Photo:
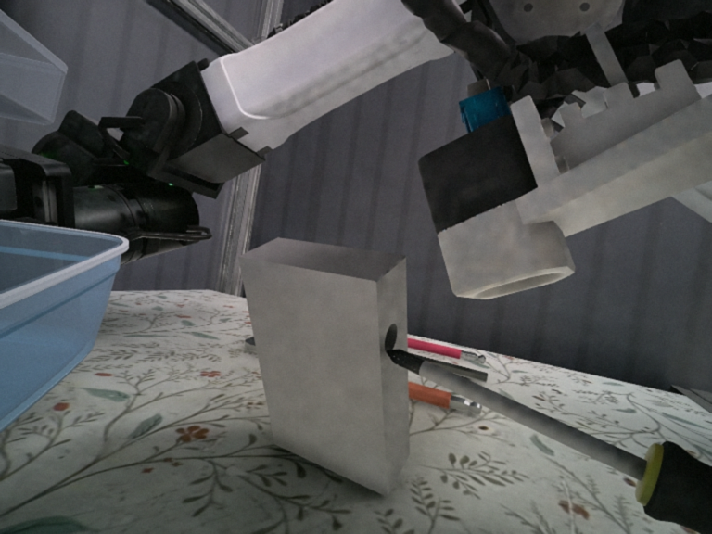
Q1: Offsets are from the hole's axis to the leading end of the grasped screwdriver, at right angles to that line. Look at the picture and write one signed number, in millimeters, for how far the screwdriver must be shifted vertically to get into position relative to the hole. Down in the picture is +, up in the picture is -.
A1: -4.8 mm
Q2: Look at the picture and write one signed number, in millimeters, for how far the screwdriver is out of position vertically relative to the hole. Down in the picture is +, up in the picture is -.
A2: +4.8 mm
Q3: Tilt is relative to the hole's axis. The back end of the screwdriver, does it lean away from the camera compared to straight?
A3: No
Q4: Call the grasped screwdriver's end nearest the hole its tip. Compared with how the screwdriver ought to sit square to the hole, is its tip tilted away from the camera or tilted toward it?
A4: Away from the camera
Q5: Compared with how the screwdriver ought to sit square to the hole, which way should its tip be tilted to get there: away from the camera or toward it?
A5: Toward it
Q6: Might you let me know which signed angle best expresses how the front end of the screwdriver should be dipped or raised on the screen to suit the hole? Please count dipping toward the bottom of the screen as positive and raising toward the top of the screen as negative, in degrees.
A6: +9°
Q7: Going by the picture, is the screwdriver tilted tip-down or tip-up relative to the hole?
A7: tip-up
